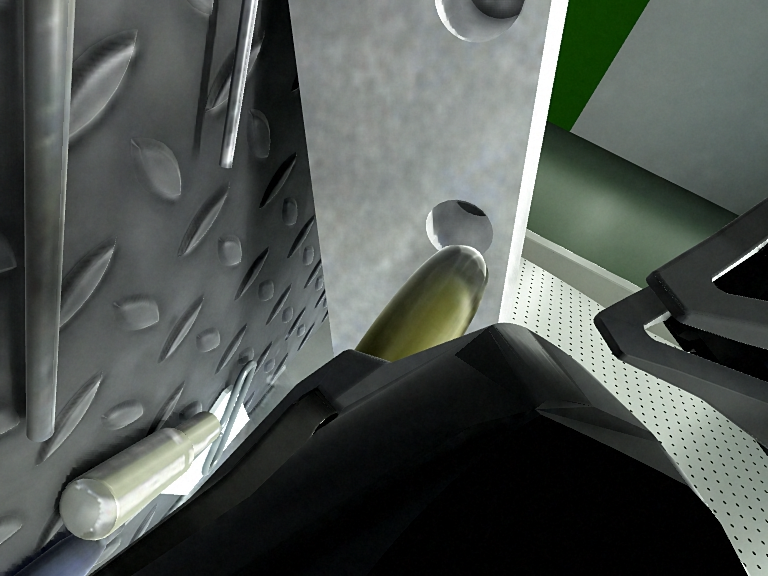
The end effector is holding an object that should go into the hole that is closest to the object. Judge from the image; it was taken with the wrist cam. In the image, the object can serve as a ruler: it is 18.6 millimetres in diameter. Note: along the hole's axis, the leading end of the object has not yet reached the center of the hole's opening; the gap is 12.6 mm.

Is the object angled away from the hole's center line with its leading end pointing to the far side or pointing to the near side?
Near side
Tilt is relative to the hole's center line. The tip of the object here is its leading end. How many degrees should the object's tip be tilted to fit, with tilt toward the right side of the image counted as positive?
-6.7°
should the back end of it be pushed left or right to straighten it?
right
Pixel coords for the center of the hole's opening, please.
(458, 230)
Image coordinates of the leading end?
(467, 260)
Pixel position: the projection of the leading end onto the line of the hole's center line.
(446, 254)
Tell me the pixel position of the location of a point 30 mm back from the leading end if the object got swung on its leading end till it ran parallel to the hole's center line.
(432, 335)
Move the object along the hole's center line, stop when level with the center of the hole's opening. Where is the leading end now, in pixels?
(478, 236)
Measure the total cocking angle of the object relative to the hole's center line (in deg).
9.1 deg
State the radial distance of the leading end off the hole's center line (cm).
0.6 cm
